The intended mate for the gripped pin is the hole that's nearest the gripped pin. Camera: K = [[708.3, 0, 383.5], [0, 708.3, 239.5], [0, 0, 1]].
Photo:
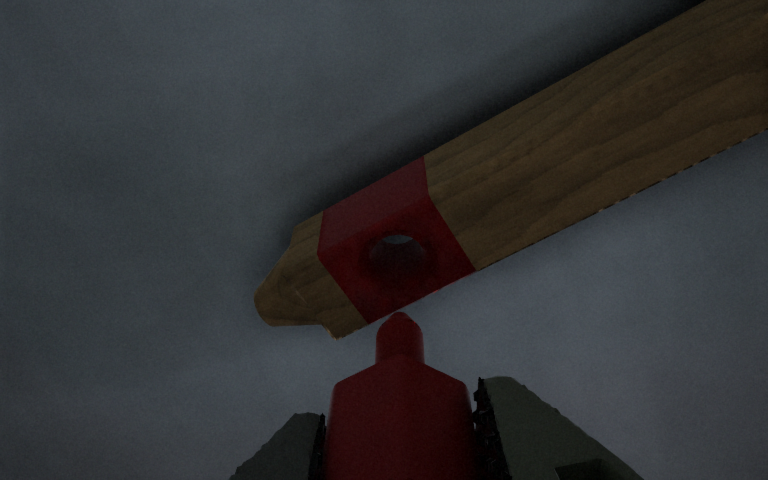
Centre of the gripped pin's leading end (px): [399, 319]
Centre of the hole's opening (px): [398, 265]
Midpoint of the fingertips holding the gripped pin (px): [399, 432]
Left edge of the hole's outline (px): [361, 266]
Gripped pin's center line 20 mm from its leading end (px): [400, 402]
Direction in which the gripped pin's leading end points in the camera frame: [0.02, -0.43, 0.90]
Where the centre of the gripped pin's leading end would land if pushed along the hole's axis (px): [398, 301]

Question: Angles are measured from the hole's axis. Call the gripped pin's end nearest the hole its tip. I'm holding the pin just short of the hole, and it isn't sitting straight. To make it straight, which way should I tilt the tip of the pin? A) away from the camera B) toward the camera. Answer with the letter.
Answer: B

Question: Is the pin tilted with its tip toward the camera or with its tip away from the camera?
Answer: It's tilted 5° with its tip away from the camera.

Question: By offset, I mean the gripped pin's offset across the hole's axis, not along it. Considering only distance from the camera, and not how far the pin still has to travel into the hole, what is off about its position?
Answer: It is too far from the camera

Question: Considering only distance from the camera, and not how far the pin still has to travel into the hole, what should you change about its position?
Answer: Move it closer to the camera
